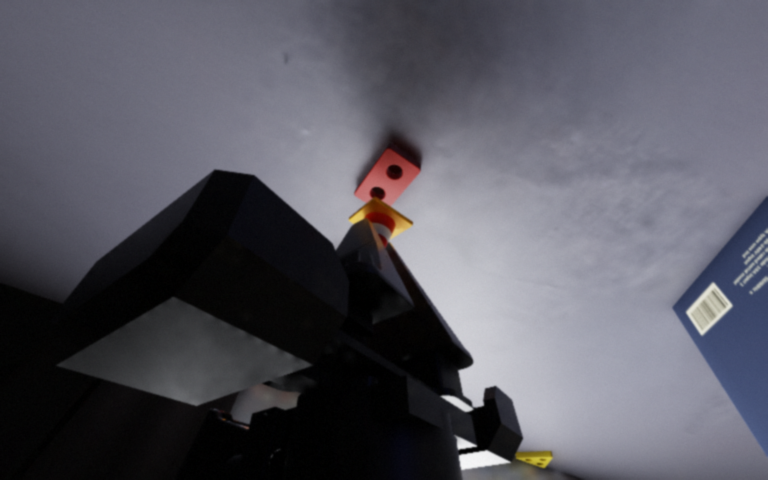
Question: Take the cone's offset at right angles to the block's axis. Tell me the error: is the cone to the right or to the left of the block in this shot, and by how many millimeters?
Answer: To the right, 3 millimeters
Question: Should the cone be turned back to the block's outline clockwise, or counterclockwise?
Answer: counterclockwise
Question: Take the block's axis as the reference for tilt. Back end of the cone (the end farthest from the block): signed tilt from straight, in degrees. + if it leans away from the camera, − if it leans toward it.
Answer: 14°
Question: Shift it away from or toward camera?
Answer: Toward
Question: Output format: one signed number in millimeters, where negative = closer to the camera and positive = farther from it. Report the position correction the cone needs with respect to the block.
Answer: -6
